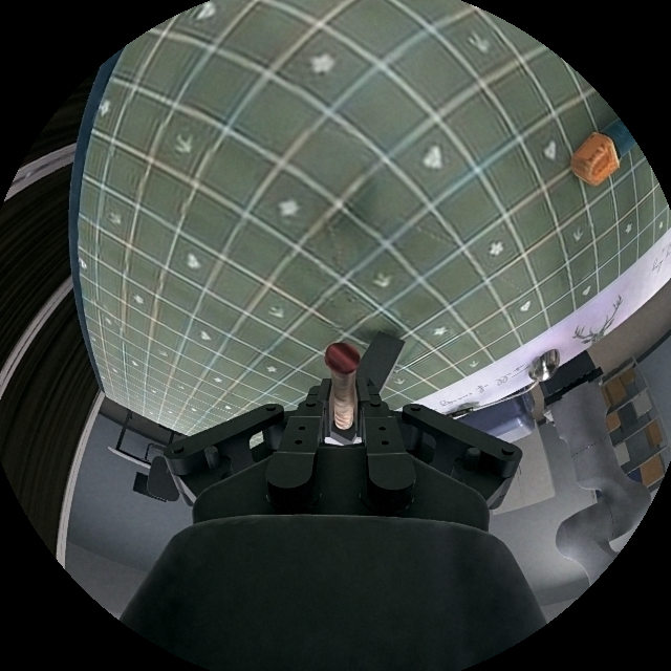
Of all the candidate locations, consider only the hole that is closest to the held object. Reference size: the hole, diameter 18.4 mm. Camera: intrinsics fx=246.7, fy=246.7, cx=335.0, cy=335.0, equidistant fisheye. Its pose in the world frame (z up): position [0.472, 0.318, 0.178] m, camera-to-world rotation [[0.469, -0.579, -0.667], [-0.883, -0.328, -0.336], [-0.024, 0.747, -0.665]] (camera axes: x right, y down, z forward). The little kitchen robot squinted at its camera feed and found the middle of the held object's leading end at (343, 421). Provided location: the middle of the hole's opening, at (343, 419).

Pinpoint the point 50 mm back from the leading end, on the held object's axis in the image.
(343, 388)

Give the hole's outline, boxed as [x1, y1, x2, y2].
[332, 409, 355, 429]

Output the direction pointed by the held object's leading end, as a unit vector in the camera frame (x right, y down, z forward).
[0.03, 0.70, 0.71]

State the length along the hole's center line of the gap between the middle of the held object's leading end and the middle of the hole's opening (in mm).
8.4 mm

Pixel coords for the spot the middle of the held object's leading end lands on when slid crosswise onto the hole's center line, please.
(344, 415)

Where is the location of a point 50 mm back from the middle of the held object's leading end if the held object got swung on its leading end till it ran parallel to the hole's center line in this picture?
(345, 391)

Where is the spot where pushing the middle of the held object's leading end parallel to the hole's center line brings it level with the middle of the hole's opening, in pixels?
(343, 425)

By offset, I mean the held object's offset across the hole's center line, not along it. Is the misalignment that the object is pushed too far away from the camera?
No

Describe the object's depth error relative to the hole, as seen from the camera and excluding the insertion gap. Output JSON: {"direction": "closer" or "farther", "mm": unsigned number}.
{"direction": "closer", "mm": 5.4}

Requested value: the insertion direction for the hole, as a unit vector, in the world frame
[-0.88, -0.48, 0.00]

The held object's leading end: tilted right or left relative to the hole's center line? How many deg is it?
Right, 1°

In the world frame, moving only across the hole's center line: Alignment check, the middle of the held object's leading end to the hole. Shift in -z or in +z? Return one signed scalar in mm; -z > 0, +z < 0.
5.4

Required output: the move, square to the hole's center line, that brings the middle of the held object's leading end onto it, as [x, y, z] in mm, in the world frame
[0.0, 0.0, -5.4]

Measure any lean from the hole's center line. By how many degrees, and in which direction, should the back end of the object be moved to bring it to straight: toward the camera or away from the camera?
3°, toward the camera

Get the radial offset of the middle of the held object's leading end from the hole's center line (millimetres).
5.4 mm
